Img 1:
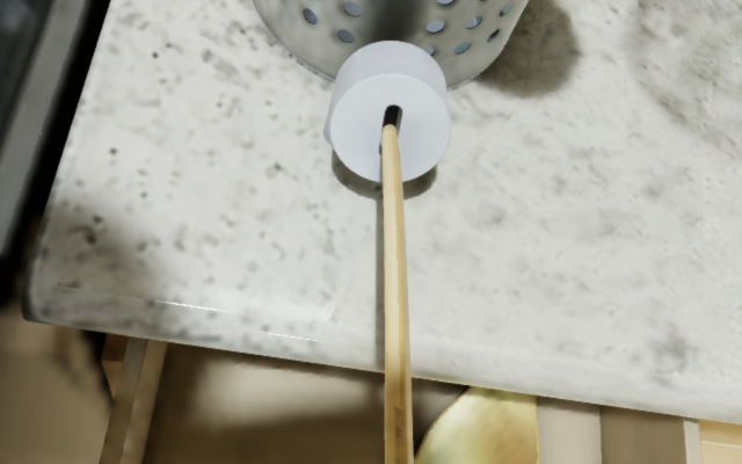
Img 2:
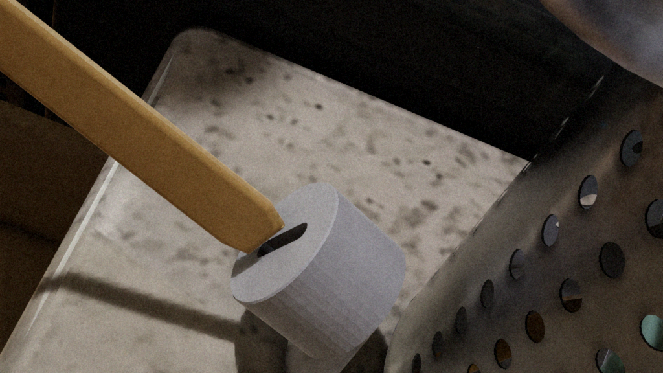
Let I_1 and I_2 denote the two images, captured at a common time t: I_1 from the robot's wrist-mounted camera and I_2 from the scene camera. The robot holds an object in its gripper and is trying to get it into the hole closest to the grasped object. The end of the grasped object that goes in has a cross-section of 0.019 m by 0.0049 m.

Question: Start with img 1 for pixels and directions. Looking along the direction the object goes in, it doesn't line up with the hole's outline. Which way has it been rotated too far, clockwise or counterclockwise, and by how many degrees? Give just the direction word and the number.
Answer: counterclockwise 16

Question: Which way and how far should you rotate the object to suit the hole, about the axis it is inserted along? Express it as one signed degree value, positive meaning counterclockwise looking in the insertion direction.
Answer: -16°

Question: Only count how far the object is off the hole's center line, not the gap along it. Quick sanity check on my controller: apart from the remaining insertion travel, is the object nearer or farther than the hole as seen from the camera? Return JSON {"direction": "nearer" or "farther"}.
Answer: {"direction": "farther"}

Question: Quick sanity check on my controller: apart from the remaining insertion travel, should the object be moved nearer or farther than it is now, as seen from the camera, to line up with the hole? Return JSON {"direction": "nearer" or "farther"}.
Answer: {"direction": "nearer"}

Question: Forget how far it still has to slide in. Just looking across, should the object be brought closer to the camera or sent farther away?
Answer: closer
